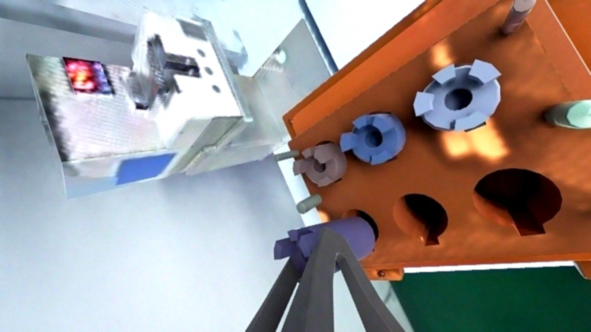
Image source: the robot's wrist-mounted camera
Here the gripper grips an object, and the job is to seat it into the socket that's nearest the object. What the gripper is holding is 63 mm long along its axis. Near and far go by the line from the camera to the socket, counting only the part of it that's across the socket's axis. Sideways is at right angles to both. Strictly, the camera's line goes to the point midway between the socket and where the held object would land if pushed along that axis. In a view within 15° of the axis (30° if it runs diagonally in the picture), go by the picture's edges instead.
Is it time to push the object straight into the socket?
Not yet. Tilt the object's tail end 14° to the right and 7° further from the camera, pivoting on its leading end. Then push it straight in.

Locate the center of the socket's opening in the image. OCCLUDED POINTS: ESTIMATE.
[359, 230]

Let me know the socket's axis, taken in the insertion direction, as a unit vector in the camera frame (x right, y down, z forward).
[0.62, -0.20, 0.76]

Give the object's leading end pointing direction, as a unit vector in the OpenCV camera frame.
[0.72, 0.04, 0.69]

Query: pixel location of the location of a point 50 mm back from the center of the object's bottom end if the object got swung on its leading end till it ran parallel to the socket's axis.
[319, 278]

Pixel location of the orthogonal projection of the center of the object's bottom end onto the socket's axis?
[356, 234]

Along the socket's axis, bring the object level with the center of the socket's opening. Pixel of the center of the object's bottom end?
[359, 231]
